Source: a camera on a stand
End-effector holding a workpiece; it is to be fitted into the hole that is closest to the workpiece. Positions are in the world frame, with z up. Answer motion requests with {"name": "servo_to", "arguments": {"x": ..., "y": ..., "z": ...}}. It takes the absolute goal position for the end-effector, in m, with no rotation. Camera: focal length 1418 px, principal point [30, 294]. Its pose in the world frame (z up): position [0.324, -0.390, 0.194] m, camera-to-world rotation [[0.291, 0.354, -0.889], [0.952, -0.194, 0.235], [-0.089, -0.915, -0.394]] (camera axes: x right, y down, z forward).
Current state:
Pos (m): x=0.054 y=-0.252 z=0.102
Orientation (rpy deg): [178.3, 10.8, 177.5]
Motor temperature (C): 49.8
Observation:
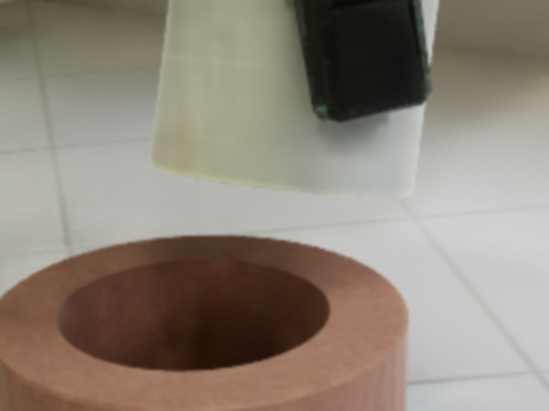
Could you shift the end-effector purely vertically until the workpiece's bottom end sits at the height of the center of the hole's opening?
{"name": "servo_to", "arguments": {"x": 0.054, "y": -0.252, "z": 0.081}}
